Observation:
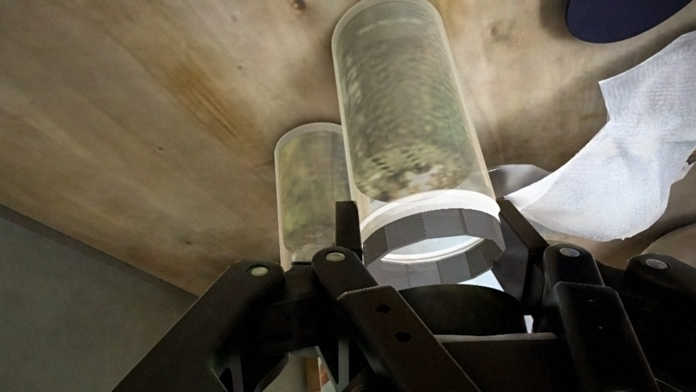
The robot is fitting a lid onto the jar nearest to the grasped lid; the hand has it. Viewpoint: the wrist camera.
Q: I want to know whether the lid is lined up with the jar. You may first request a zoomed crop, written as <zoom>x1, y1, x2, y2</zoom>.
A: <zoom>240, 112, 520, 392</zoom>
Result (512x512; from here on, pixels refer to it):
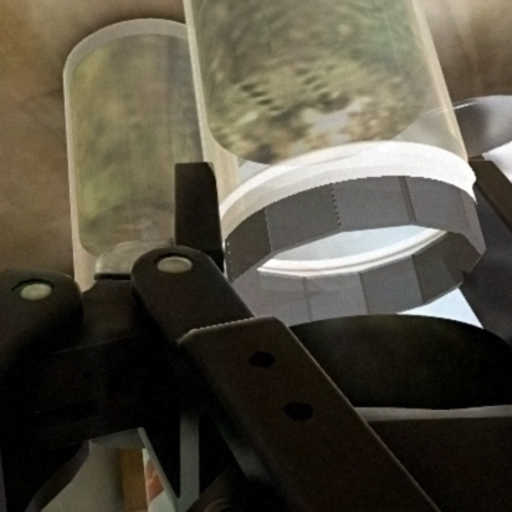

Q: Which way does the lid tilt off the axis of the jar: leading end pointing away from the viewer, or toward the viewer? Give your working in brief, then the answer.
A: If it were straight, the lid would be seen about 75° from end-on
It's seen about 69° from end-on
Its back end leans 75 - 69 = 6° toward the viewer, so its leading end points away from the viewer
Answer: away

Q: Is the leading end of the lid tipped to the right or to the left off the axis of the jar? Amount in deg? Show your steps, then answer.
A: Leading end at [355, 380]
10 mm back along its center line: [363, 442]
If it were straight, that would be at [369, 442]
The difference has a component of 5.2 px to the left
At about 6.44 px/mm, that's 5.2 / 6.44 = 0.8 mm
Its back end leans asin(0.8 / 10) = 5° that way, so its leading end points to the right
Answer: 5° right

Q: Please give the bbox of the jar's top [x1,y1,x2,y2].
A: [231, 222, 485, 328]

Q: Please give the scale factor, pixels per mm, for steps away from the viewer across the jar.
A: 2.1

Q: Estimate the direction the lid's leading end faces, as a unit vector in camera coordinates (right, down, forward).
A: [-0.03, -0.82, 0.57]

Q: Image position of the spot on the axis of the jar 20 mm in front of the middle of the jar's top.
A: [383, 397]

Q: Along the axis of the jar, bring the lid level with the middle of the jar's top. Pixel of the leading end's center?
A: [335, 285]
